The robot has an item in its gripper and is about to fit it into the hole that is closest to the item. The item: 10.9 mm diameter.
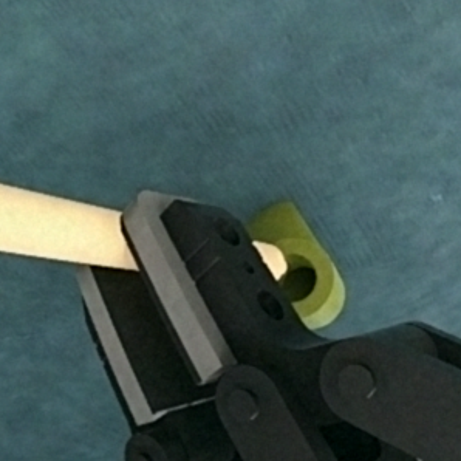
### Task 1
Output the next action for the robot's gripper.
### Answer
Tilt the item's tail end 23 deg right and 4 deg toward the top of the picture, pivoting on its leading end. Then push it straight in.
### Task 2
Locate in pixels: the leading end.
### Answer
[281, 266]
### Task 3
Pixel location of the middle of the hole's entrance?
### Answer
[292, 278]
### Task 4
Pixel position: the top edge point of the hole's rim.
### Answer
[292, 253]
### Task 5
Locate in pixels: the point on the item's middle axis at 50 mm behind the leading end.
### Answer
[146, 244]
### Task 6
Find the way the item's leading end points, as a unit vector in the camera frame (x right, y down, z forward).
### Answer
[0.58, 0.18, 0.79]
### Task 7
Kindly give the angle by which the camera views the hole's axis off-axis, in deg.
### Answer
14 deg
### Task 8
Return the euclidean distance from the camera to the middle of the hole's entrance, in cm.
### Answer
16.3 cm
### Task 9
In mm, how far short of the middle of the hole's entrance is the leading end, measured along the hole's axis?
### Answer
Unclear from nearly end-on: roughly 12 to 29 mm. A side view would help.
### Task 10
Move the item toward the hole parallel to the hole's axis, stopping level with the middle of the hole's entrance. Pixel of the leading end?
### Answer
[292, 277]
